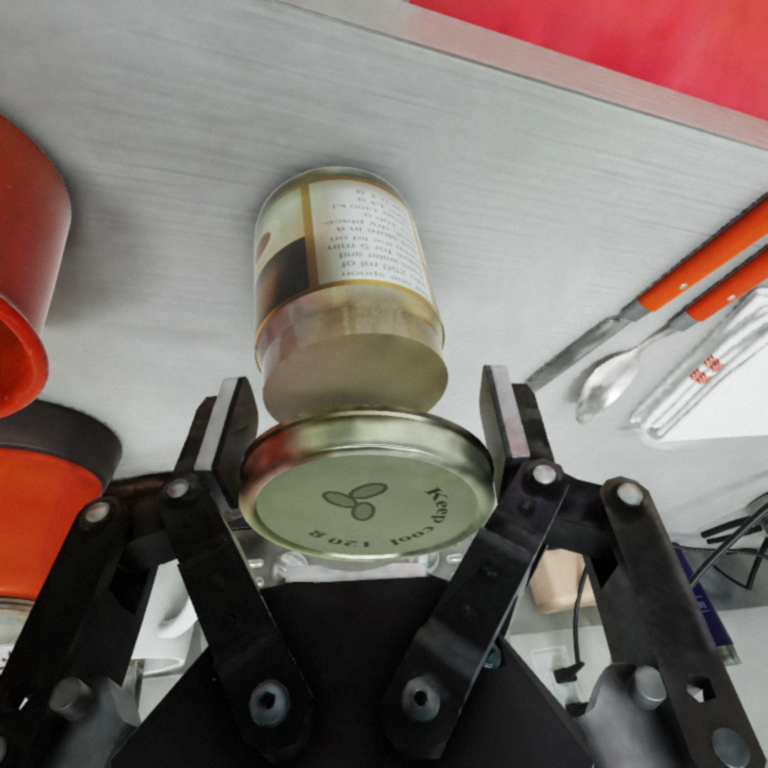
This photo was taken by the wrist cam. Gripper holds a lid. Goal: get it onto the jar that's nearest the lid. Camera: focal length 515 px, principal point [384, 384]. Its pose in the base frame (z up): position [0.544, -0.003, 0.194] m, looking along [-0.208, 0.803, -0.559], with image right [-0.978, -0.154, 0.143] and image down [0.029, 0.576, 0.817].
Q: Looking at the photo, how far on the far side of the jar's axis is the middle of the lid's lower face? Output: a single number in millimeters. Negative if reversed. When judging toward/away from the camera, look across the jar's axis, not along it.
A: -11.8
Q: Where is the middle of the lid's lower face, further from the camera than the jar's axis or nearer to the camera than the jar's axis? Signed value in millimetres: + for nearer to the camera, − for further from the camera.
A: 11.8
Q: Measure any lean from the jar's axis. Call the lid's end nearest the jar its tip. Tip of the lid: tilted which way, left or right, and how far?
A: 7° to the right
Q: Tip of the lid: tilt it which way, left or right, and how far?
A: 7° to the left
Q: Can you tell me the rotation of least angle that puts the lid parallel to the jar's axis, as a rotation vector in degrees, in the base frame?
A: [-4, -8, 0]
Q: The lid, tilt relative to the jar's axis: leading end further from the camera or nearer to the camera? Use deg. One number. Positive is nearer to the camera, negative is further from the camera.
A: -6
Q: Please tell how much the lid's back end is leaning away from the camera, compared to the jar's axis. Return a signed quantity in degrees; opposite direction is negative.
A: -6
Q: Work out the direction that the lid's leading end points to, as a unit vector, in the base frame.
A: [-0.14, 0.08, -0.99]
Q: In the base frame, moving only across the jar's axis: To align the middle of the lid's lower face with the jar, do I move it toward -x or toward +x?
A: -x
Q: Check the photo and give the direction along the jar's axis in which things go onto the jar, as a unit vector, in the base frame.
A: [0.00, 0.00, -1.00]
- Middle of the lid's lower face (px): [368, 480]
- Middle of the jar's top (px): [357, 393]
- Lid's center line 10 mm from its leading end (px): [367, 510]
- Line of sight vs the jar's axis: 57°
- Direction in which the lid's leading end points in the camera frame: [-0.01, -0.77, 0.64]
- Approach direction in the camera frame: [-0.14, -0.82, 0.56]
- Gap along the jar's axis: 39.3 mm
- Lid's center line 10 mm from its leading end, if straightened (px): [372, 511]
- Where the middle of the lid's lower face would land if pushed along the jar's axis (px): [353, 375]
